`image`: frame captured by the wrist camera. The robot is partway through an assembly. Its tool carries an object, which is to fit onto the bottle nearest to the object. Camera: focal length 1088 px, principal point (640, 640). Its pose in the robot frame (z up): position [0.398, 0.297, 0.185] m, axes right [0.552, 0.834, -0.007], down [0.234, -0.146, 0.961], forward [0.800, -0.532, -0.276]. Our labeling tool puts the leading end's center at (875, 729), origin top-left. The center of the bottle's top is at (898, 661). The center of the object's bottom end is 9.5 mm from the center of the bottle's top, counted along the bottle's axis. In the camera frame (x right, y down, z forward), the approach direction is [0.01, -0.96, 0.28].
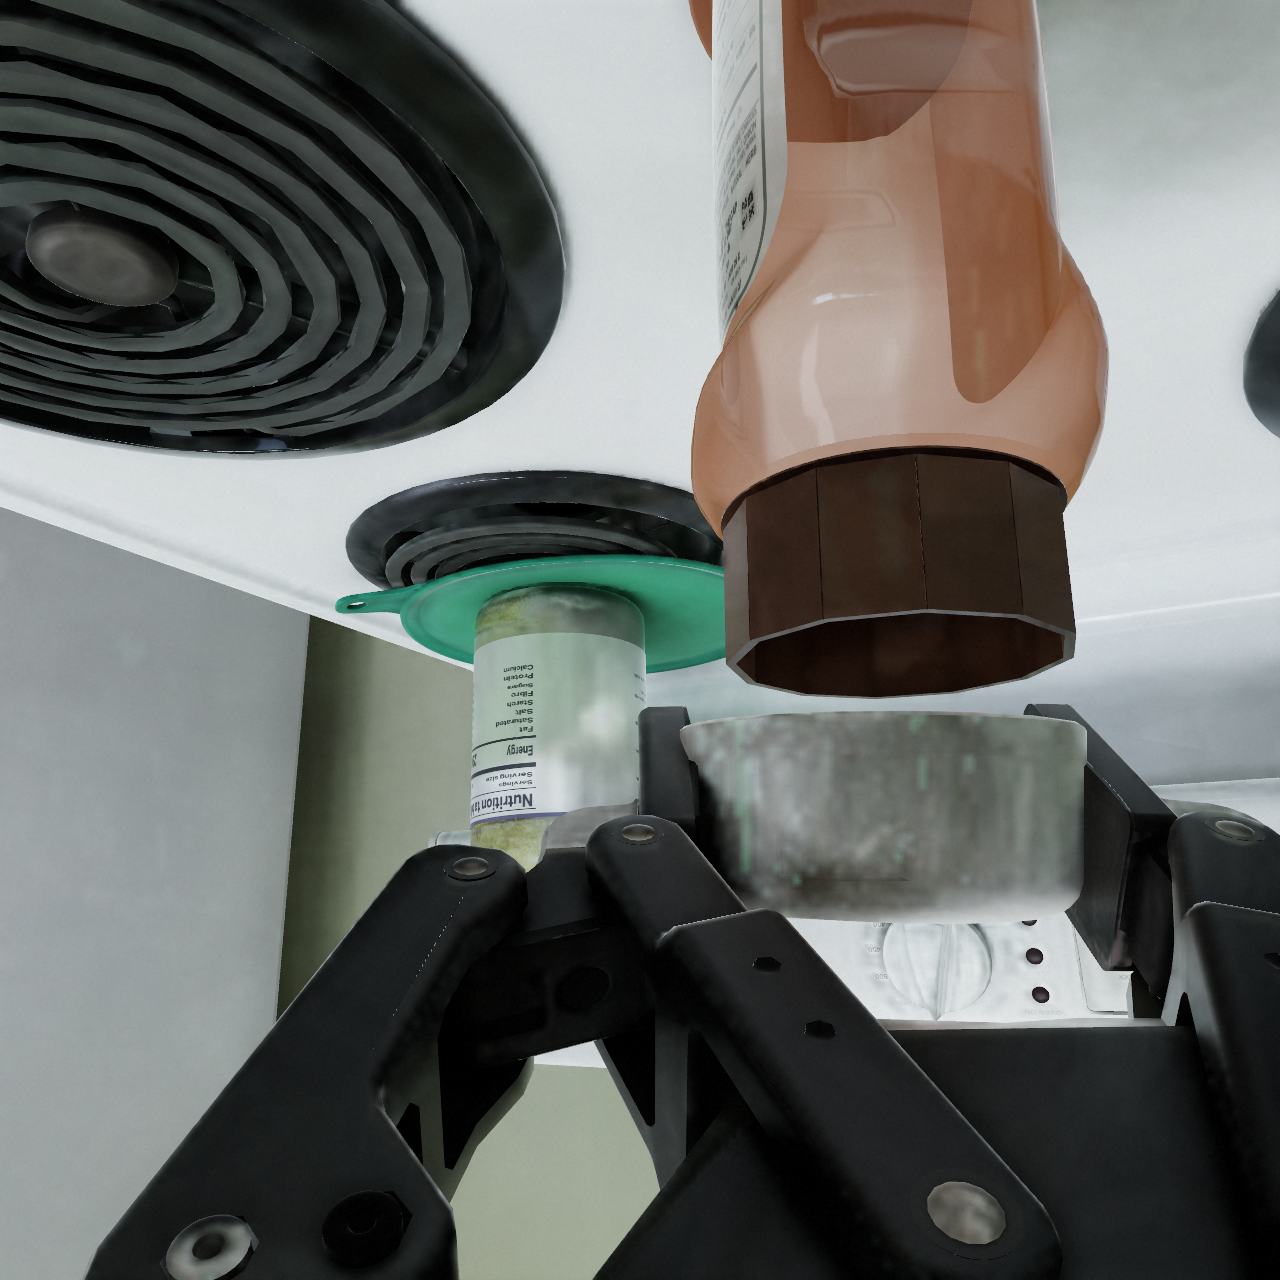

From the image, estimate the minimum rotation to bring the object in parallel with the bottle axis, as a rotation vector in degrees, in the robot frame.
[-4, -5, 0]
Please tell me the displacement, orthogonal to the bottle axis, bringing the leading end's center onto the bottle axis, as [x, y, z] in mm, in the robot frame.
[1.2, 3.4, 0.0]
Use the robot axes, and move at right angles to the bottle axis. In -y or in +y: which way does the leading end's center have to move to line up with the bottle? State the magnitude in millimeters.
+y, 3 mm
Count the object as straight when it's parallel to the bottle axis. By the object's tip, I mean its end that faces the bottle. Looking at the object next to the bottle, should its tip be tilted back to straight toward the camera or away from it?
Its tip should be tilted back away from the camera.
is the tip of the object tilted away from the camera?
no
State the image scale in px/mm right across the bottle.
7.3
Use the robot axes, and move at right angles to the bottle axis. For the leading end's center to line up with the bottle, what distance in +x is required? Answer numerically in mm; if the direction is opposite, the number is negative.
+1
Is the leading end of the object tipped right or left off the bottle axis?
Right
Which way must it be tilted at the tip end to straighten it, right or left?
left
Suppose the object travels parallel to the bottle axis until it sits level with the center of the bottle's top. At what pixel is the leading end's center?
(871, 663)
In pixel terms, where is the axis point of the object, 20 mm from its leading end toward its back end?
(878, 877)
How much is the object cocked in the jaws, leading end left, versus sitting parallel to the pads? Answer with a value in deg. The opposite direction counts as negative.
-0.8
